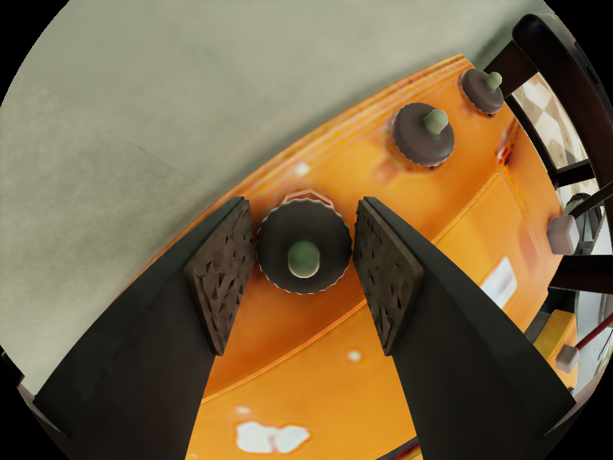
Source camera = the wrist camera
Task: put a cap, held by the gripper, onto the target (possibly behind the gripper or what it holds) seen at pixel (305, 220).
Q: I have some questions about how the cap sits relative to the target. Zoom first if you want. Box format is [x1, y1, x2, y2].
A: [220, 180, 400, 360]
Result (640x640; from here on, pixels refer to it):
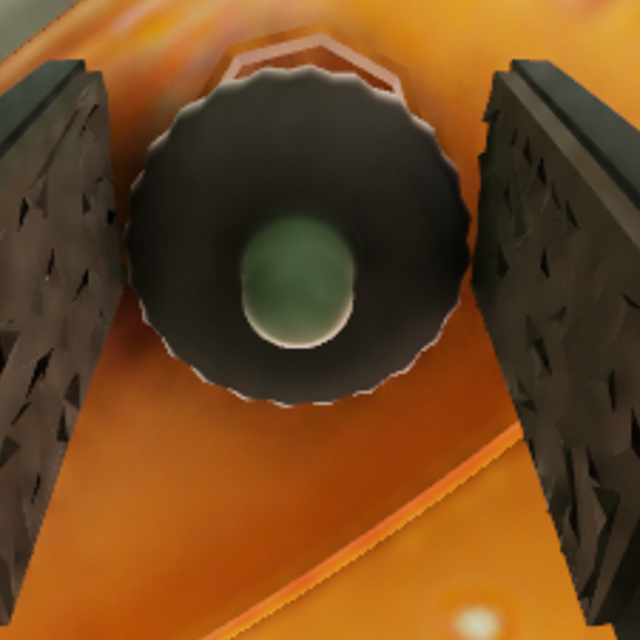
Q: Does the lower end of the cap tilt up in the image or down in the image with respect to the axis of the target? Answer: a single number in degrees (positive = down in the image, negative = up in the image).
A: -16
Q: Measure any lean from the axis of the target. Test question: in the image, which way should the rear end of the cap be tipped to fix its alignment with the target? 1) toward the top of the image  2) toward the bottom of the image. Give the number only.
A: 1
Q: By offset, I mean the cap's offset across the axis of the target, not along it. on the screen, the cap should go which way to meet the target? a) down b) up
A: b
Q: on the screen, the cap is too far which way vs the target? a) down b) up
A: a
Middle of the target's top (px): (305, 145)
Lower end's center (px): (297, 228)
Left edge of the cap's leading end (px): (134, 228)
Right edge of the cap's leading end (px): (460, 226)
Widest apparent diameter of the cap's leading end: 326 px
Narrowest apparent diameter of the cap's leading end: 312 px
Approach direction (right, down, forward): [0.01, 0.07, 1.00]
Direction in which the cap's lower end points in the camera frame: [-0.01, -0.20, 0.98]
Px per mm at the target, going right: 8.5
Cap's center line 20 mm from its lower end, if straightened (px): (292, 227)
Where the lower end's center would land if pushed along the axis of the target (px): (299, 228)
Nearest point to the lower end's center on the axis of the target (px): (304, 138)
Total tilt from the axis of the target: 16°
